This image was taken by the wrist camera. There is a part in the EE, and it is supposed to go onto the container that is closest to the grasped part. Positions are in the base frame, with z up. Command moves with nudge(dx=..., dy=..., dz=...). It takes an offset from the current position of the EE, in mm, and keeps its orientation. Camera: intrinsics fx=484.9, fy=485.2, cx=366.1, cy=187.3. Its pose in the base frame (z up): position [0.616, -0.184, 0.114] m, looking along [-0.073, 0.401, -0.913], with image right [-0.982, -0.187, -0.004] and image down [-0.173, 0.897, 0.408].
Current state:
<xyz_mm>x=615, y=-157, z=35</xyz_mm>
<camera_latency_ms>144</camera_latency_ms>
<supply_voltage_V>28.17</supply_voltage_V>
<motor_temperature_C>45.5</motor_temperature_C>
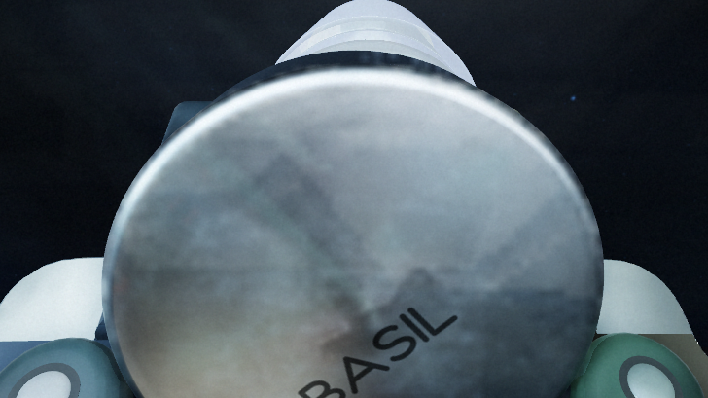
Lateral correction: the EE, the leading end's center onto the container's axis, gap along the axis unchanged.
nudge(dx=-1, dy=-1, dz=0)
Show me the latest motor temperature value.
45.5 C
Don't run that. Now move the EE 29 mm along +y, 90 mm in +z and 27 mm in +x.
nudge(dx=27, dy=29, dz=90)
